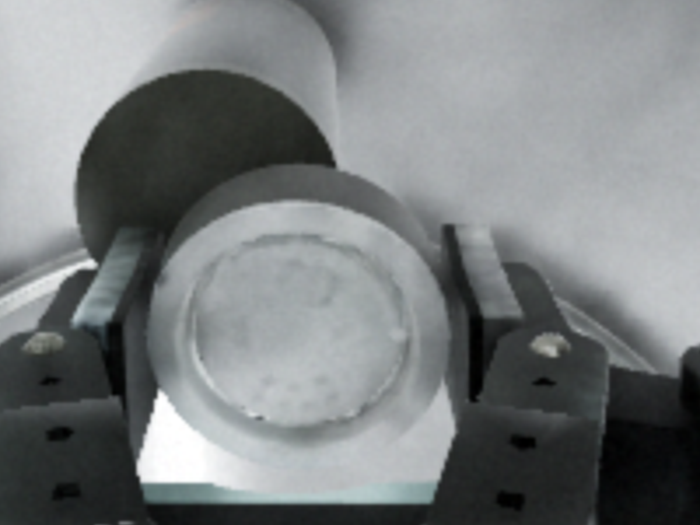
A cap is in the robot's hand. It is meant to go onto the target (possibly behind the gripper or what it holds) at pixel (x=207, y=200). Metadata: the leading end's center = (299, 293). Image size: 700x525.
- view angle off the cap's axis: 30 degrees
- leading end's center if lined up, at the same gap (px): (202, 220)
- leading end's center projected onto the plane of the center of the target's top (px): (300, 270)
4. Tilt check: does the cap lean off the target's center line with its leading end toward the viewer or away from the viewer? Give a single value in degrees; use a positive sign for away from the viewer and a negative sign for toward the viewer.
-7
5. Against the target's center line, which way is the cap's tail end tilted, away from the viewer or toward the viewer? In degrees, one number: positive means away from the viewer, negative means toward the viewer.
7
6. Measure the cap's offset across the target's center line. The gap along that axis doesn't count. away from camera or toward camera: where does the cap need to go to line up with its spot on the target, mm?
toward camera, 8.9 mm
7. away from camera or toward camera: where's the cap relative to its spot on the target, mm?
away from camera, 8.9 mm
